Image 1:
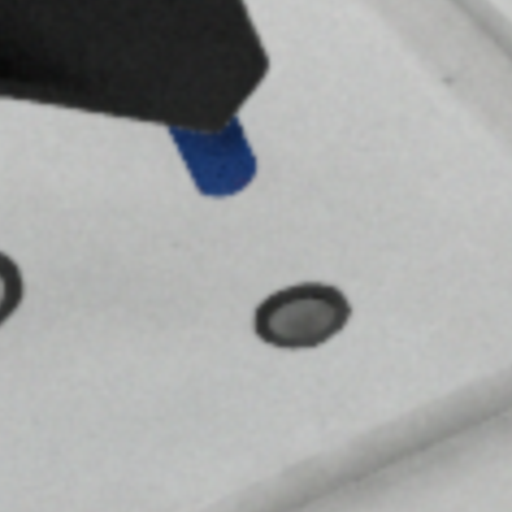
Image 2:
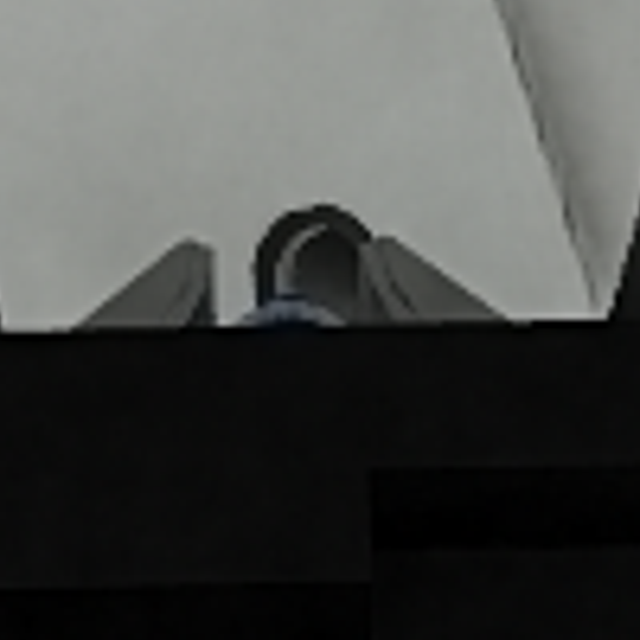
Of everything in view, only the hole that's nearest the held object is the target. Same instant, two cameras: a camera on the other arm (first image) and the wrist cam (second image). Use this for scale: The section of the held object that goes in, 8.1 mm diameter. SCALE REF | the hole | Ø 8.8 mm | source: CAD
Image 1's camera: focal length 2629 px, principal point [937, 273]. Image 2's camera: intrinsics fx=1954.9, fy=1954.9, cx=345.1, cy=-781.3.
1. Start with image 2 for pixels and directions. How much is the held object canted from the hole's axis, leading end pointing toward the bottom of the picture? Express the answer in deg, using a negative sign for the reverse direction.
-6
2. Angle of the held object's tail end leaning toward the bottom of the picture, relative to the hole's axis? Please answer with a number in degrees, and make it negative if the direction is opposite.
6
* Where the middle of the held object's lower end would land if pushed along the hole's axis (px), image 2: [332, 337]
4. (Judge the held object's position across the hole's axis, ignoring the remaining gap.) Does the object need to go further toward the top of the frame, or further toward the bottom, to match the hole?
Further toward the top
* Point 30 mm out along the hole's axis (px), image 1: [258, 134]
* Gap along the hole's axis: 26 mm
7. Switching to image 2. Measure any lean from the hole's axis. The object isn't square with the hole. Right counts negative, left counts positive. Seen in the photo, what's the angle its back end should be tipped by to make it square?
10°
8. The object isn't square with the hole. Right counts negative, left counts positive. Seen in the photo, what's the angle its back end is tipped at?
-10°
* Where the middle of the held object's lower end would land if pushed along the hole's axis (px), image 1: [265, 330]
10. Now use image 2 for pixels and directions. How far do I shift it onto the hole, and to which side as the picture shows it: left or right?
1 mm to the left
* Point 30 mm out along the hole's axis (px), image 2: [262, 280]
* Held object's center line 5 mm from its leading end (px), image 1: [214, 147]
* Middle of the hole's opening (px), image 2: [318, 278]
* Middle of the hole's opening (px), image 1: [301, 315]
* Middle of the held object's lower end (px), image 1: [225, 173]
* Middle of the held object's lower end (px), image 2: [285, 348]
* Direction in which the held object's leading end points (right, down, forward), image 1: [0.07, 0.61, 0.79]
